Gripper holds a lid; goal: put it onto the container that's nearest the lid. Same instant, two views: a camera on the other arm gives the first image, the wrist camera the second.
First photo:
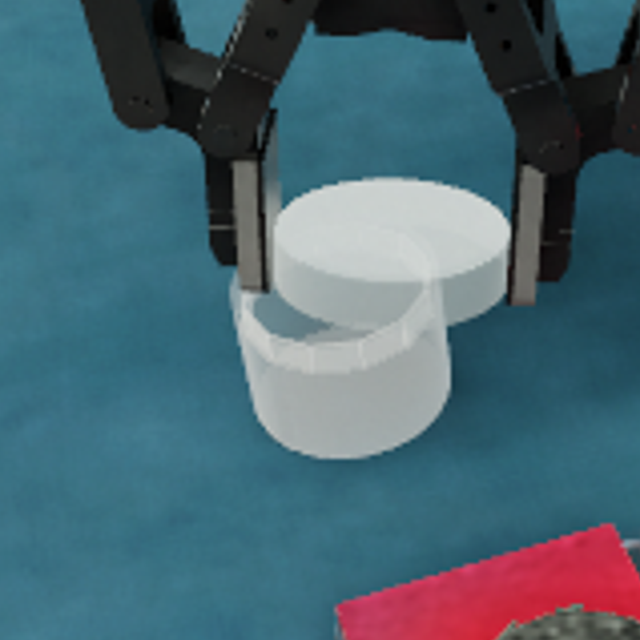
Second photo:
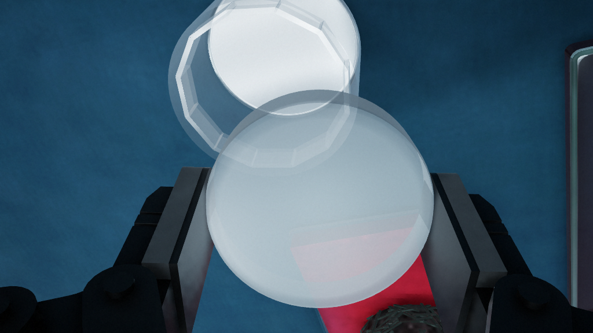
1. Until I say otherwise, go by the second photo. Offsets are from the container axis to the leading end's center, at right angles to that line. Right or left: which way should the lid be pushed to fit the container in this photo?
It should be pushed to the left.
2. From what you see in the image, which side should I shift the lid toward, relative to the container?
The left
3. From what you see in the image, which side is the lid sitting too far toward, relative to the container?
The right
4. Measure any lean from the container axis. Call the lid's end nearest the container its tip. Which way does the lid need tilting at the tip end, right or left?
Right
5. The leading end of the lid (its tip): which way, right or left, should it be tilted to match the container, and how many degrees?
Right, 3.1°
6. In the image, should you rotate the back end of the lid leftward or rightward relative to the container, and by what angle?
Leftward, 3.1°
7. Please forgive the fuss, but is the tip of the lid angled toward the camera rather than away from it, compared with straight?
No
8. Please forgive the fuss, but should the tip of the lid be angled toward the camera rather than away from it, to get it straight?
Yes
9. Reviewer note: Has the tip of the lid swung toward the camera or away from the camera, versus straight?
The tip has swung 13.9° away from the camera.
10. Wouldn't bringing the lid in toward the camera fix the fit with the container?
Yes
